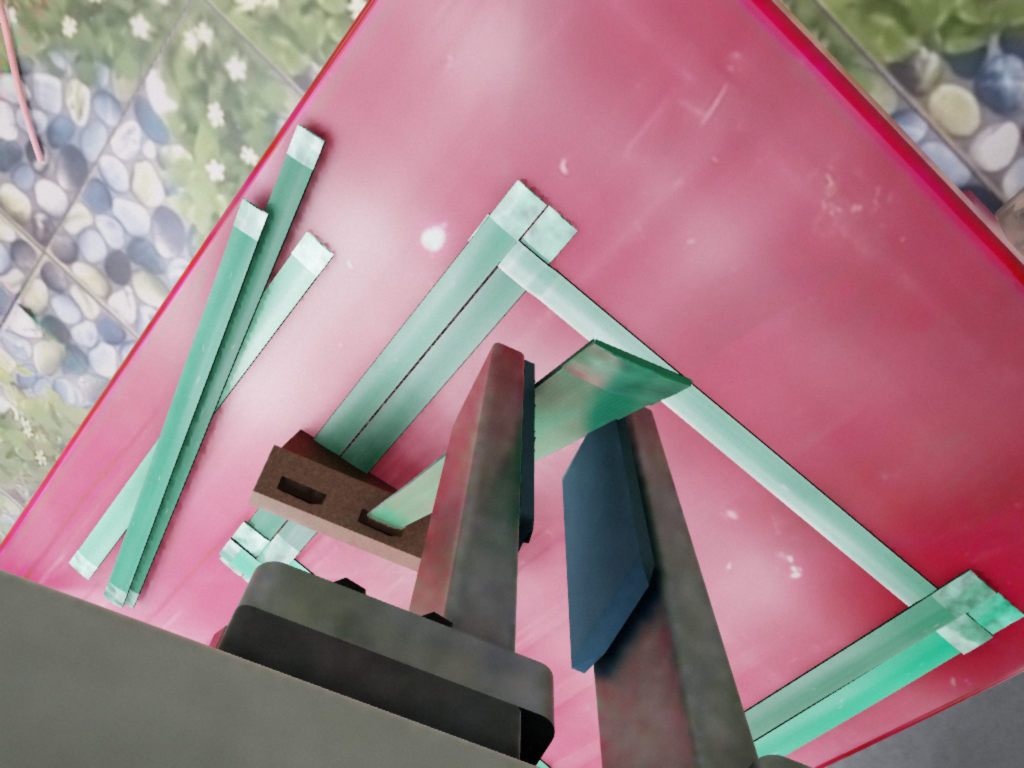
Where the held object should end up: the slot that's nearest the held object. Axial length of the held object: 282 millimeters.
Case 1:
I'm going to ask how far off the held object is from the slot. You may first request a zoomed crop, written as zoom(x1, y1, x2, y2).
zoom(320, 480, 420, 580)
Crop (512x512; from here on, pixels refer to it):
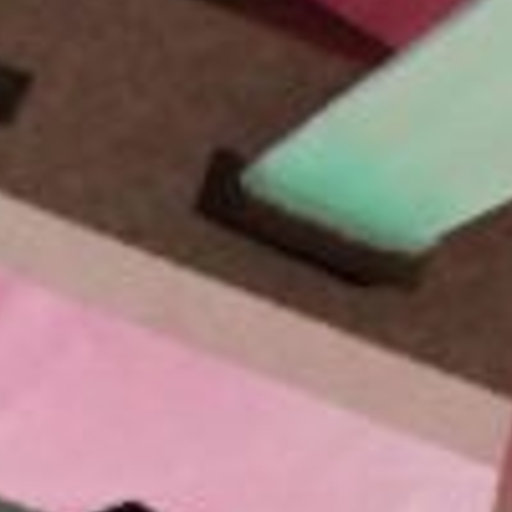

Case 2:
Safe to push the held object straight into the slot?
No. Tilt the held object's tail end 4° right and 4° up in the image, pivoting on its leading end. Then guide it straight in.
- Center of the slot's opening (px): (313, 228)
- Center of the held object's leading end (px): (326, 216)
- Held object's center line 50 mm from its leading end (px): (414, 162)
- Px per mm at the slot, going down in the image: 11.8
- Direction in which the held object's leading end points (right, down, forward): [-0.26, 0.22, 0.94]
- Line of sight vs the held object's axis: 9°

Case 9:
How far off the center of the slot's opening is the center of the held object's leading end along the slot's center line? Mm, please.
Can't tell exactly when looking along the axis: about 0 to 23 mm. A side view would settle it.
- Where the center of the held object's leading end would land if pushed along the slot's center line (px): (312, 226)
